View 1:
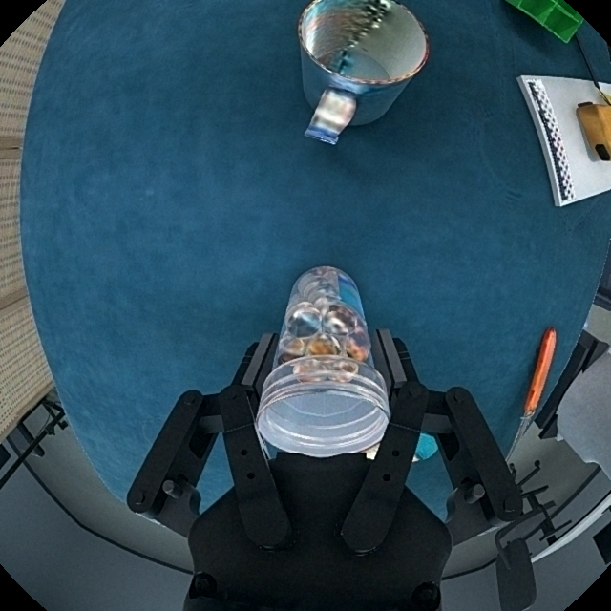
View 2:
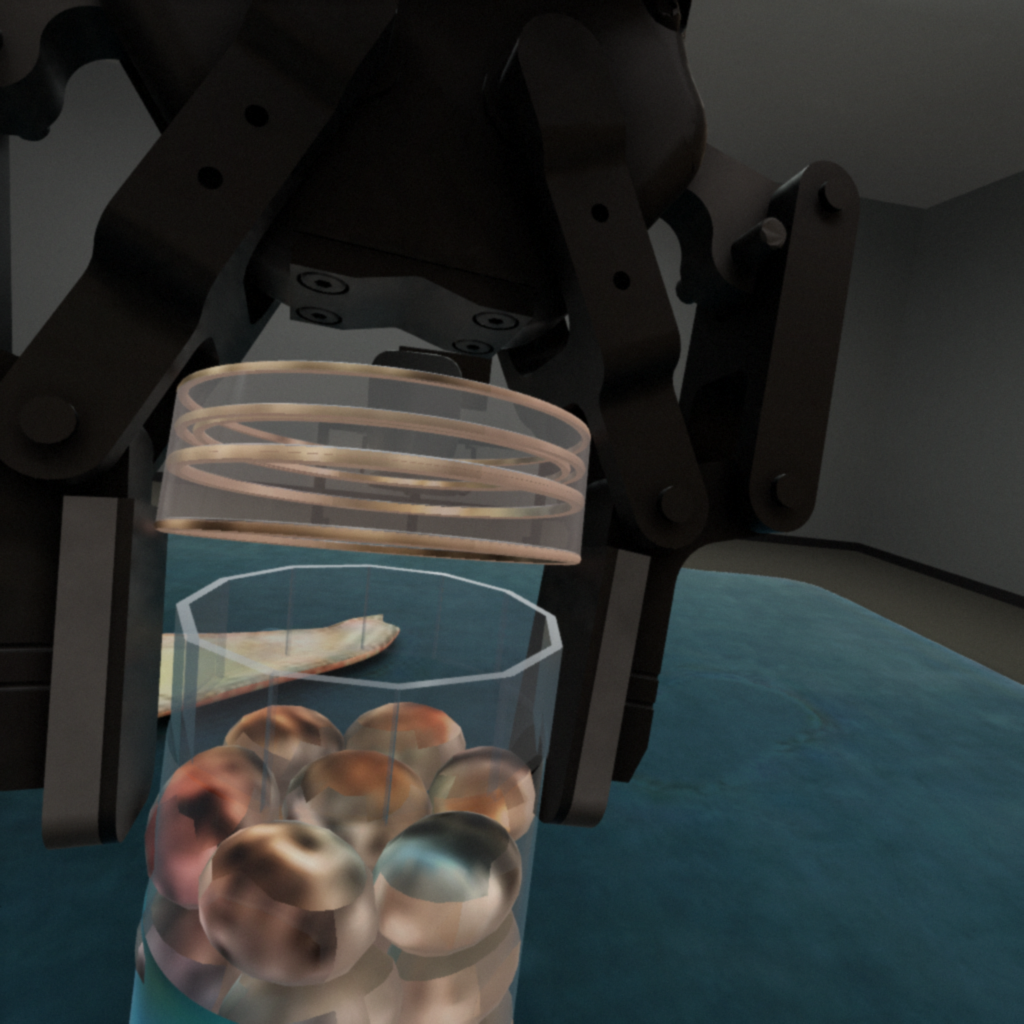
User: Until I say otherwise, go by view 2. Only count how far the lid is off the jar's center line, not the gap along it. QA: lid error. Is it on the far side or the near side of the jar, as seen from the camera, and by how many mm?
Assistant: Far side, 4.6 mm
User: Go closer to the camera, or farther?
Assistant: Closer.
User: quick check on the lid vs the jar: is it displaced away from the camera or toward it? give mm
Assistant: away from the camera, 4.6 mm
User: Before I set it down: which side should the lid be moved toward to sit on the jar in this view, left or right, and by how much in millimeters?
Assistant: Right, 0.9 millimeters
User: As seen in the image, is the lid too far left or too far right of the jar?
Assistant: Too far left
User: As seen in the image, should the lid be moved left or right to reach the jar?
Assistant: Right
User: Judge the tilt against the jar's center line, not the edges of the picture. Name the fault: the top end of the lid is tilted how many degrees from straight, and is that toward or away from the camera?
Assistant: 14 degrees away from the camera
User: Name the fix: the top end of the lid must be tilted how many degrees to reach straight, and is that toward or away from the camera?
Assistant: 14 degrees toward the camera
